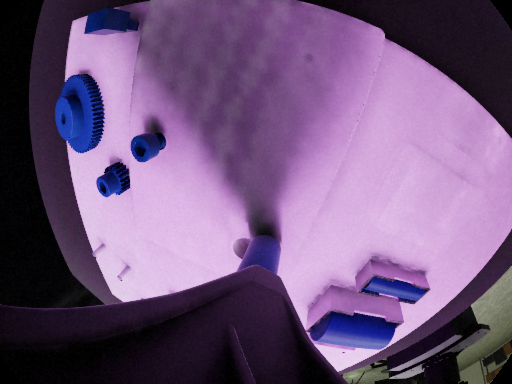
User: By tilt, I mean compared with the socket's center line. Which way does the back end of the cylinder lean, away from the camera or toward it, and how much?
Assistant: Toward the camera, 15 degrees.
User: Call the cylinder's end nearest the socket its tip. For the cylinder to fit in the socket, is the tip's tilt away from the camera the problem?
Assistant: Yes
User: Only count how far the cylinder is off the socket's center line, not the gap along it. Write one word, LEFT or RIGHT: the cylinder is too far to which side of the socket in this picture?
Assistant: RIGHT
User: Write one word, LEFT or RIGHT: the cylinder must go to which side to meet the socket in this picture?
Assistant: LEFT
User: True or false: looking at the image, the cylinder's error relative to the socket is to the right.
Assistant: True
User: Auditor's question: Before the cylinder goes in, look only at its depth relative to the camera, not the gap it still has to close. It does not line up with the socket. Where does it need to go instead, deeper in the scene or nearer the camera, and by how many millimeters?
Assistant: Deeper in the scene, 11.4 mm
